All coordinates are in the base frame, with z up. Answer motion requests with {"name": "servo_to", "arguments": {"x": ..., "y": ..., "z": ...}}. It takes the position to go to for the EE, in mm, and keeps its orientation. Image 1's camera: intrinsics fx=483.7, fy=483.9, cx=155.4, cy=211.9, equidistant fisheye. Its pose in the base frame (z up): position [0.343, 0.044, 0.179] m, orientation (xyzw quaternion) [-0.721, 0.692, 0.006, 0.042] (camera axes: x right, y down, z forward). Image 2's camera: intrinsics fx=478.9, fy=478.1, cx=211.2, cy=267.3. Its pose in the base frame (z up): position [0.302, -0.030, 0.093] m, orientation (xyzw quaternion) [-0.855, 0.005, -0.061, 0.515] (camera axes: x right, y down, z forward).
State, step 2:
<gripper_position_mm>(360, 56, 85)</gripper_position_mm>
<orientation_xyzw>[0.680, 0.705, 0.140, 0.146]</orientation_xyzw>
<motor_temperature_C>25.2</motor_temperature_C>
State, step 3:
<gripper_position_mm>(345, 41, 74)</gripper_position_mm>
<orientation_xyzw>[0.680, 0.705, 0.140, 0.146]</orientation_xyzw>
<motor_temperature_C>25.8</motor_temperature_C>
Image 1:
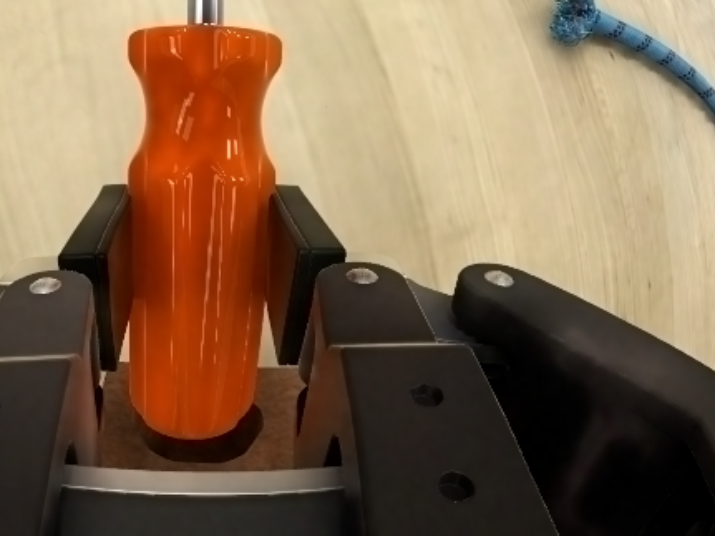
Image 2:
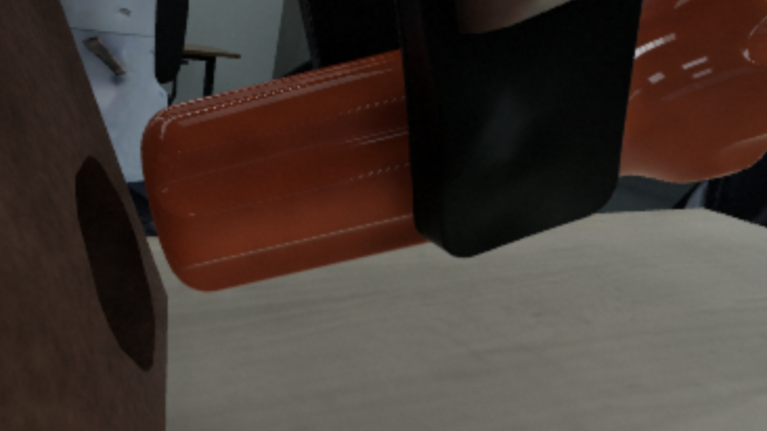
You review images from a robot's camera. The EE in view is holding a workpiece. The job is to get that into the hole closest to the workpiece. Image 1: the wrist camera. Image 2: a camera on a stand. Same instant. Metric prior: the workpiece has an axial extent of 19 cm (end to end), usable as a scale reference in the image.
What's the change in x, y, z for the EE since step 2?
(-15, -15, -11)

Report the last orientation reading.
[0.680, 0.705, 0.140, 0.146]
